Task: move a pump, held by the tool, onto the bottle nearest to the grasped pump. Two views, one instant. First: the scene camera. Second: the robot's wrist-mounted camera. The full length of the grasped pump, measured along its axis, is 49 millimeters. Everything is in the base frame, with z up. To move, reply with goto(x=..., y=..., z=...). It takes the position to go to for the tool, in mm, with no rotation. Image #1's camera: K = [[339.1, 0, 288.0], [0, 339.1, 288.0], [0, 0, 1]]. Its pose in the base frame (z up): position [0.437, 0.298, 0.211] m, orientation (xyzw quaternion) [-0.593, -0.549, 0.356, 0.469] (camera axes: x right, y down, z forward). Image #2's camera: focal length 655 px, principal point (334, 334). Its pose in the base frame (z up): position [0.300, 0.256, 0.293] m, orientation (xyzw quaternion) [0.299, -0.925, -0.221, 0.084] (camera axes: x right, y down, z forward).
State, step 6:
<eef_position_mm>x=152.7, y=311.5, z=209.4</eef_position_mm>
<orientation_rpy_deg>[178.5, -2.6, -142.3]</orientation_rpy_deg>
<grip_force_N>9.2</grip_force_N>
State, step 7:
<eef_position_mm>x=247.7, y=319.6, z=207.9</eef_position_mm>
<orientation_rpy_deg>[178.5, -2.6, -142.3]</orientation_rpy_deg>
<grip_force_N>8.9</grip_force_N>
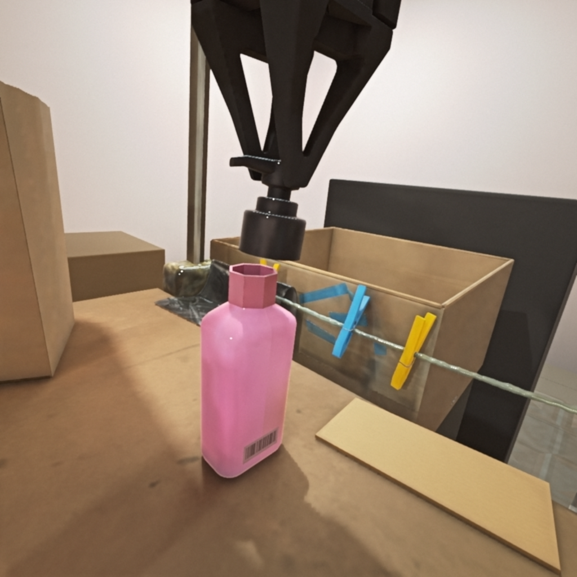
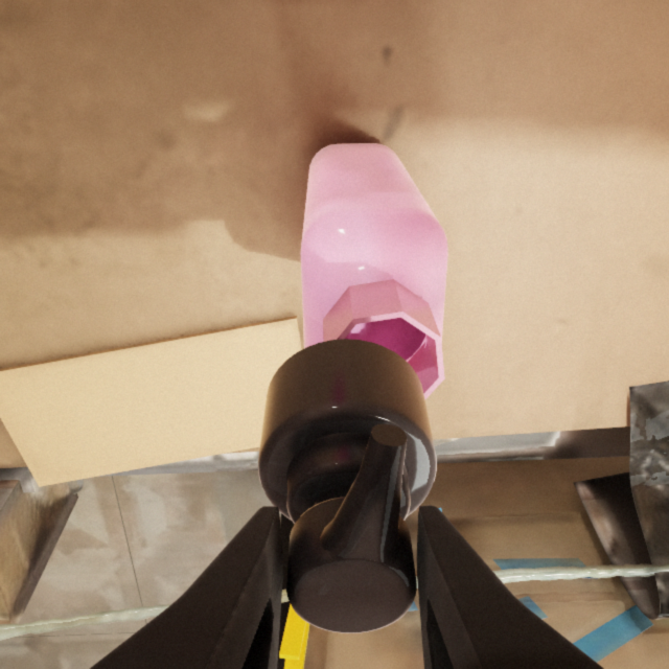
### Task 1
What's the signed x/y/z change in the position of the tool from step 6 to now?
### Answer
x=95.0, y=8.1, z=-1.5

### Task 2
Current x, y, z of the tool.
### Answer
x=247.7, y=319.6, z=207.9
